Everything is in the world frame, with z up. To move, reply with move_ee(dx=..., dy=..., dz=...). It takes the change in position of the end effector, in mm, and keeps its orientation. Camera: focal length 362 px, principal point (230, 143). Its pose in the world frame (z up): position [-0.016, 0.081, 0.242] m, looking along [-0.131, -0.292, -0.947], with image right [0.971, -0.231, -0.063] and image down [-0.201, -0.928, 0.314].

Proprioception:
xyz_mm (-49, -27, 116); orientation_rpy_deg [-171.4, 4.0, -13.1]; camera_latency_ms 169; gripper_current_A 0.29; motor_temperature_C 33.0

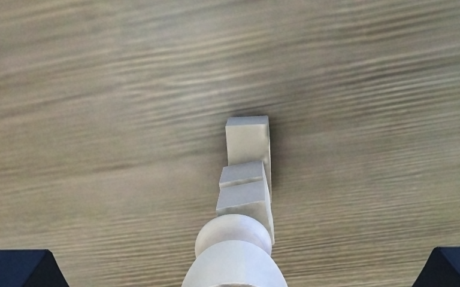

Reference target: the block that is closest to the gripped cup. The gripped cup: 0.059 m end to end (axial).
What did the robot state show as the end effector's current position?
(-49, -27, 116)
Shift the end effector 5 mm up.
move_ee(dx=0, dy=0, dz=5)
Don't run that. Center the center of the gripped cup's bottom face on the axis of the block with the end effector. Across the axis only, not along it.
move_ee(dx=6, dy=1, dz=0)
